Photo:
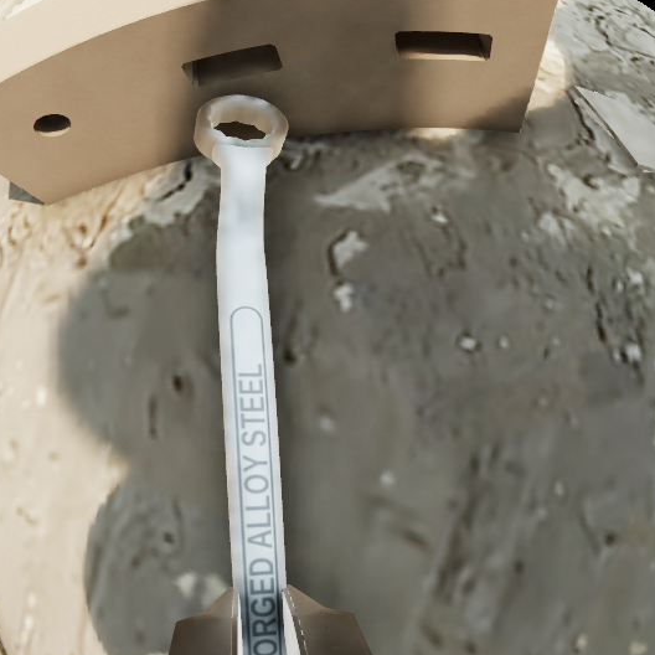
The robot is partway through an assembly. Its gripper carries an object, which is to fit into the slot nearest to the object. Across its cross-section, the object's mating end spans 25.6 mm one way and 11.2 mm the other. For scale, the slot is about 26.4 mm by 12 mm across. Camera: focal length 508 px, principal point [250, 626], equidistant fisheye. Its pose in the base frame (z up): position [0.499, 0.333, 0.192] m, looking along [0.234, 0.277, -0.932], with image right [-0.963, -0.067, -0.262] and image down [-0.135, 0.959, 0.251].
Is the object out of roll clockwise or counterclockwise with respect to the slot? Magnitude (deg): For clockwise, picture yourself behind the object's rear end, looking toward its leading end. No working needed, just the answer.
clockwise, 25.4 degrees
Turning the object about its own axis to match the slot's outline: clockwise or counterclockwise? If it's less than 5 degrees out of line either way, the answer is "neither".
counterclockwise
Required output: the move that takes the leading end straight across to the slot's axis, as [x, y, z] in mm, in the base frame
[-2.5, -0.3, 13.9]
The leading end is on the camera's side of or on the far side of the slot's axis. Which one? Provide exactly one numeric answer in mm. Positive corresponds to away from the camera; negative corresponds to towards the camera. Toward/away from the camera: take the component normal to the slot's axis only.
14
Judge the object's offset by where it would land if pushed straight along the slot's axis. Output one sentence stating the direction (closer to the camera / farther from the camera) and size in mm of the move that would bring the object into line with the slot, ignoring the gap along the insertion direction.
Move it 14 mm closer to the camera.
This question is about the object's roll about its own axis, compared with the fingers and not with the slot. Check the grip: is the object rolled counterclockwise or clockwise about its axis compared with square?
clockwise
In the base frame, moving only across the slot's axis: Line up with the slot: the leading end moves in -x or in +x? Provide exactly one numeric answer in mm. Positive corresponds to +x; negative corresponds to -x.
-2
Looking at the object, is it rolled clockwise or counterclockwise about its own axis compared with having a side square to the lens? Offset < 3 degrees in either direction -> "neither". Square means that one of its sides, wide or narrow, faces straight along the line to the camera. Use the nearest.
clockwise
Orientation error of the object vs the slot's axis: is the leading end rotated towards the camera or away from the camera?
away
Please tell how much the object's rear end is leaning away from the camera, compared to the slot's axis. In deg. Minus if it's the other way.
-4.3
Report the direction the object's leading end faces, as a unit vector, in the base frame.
[0.14, -0.99, -0.07]
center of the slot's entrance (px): [232, 65]
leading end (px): [238, 105]
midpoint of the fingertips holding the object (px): [260, 593]
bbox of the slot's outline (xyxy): [179, 43, 283, 88]
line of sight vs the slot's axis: 40.8 degrees
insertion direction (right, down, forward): [-0.06, -0.97, -0.24]
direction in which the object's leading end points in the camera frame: [-0.05, -0.98, -0.17]
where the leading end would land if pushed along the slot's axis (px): [237, 95]
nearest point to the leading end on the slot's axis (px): [233, 75]
